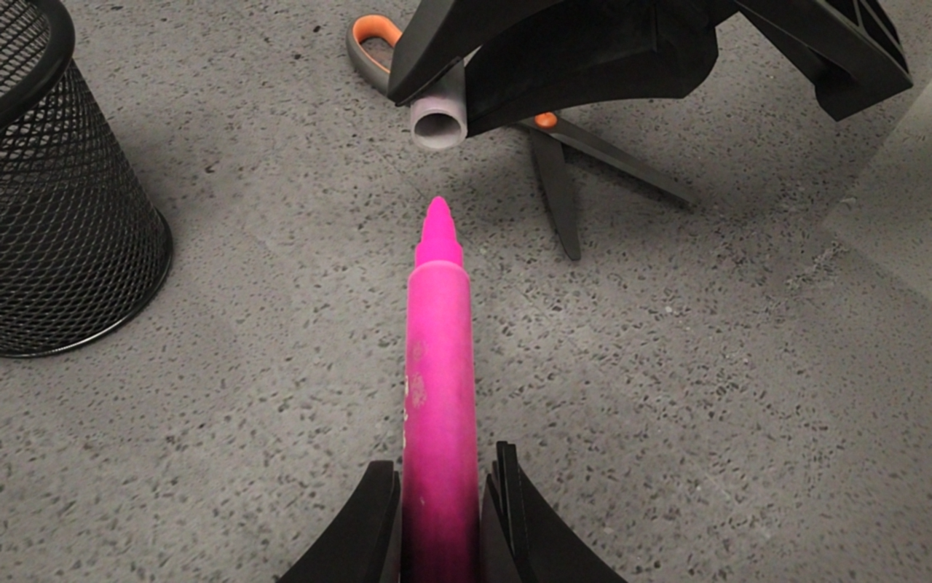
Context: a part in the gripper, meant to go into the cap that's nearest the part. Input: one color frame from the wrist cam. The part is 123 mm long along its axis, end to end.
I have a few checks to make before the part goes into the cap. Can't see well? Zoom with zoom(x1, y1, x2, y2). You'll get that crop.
zoom(300, 100, 540, 340)
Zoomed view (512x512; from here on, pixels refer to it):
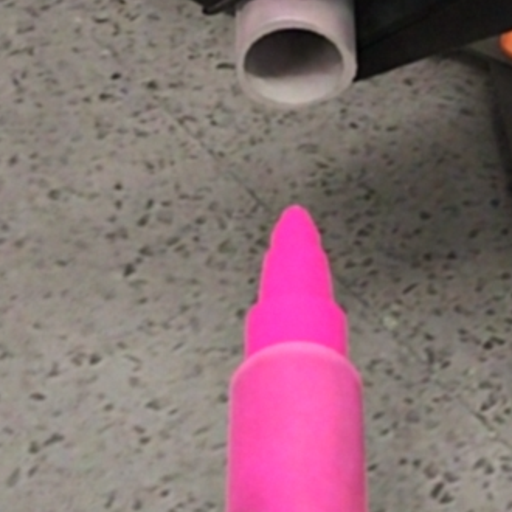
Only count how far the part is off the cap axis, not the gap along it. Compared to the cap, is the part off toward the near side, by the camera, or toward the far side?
Toward the far side, 8.1 mm.
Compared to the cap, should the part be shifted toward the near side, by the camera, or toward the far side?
Toward the near side, 8.1 mm.
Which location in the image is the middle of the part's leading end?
[295, 209]
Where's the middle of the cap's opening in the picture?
[293, 66]
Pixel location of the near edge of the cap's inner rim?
[293, 27]
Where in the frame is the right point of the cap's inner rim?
[344, 66]
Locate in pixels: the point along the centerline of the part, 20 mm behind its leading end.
[296, 343]
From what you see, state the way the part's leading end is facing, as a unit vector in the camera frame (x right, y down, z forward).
[-0.03, -0.85, 0.53]
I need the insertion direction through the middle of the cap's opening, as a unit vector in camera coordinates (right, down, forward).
[-0.03, -0.84, 0.53]
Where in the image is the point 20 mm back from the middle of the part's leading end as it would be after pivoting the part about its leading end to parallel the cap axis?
[297, 342]
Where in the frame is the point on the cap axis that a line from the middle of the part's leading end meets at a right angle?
[295, 163]
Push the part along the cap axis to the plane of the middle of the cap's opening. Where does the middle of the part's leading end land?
[294, 113]
